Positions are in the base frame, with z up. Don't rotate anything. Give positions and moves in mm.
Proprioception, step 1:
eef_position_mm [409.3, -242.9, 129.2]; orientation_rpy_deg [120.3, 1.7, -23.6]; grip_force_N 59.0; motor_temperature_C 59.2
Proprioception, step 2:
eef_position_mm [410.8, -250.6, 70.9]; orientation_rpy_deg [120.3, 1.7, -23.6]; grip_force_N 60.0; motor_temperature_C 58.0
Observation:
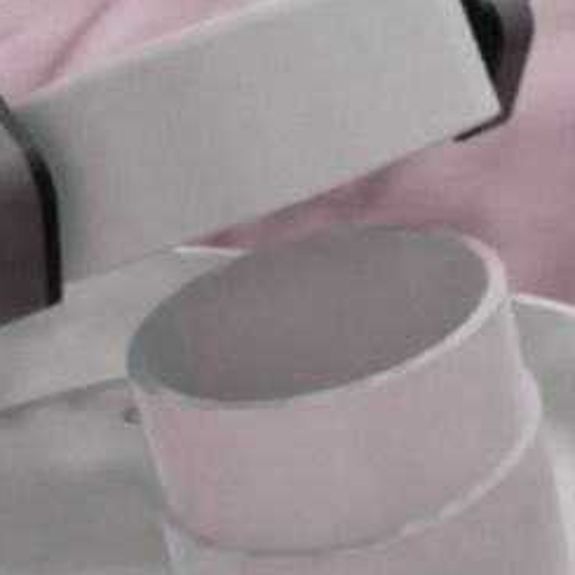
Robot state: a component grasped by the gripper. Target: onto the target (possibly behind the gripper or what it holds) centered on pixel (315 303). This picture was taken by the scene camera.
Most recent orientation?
[120.3, 1.7, -23.6]
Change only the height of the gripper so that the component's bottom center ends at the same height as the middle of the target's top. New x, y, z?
[410.8, -250.6, 57.4]
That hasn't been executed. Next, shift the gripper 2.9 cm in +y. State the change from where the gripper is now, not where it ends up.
[0.0, 29.0, 0.0]
